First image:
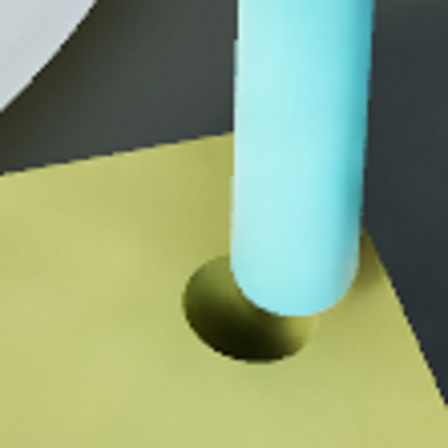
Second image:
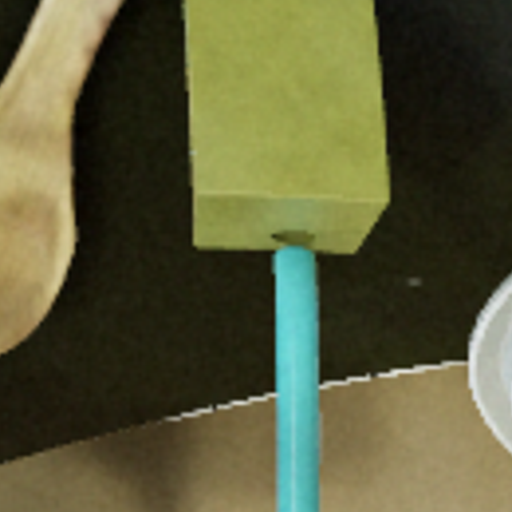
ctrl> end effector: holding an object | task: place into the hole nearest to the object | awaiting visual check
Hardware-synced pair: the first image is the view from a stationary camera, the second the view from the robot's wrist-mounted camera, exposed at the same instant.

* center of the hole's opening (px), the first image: x=250, y=307
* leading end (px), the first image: x=294, y=271
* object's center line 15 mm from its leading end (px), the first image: x=300, y=122
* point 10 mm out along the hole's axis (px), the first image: x=279, y=201
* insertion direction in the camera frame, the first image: [-0.17, 0.58, 0.80]
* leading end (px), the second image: x=294, y=252
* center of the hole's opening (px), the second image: x=293, y=237
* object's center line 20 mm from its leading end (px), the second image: x=297, y=352
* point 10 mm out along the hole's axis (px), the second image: x=295, y=289
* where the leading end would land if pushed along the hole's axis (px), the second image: x=294, y=240
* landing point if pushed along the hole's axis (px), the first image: x=287, y=294
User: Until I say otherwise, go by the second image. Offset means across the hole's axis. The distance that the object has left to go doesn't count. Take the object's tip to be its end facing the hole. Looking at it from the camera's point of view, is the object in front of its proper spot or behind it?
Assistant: behind
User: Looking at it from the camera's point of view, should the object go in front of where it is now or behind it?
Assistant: front
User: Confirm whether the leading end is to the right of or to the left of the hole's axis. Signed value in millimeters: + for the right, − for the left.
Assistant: 0.1
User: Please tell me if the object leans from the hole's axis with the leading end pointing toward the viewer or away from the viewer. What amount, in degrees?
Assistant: away, 9.0°
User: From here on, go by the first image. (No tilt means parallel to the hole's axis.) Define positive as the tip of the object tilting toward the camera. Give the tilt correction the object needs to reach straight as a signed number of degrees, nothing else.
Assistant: 5.7
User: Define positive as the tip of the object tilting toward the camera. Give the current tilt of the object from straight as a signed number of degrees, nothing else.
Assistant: -5.7
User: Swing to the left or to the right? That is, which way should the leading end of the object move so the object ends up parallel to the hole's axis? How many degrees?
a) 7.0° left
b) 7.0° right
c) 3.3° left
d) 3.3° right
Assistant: a
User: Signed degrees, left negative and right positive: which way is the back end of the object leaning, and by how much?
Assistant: -7.0°
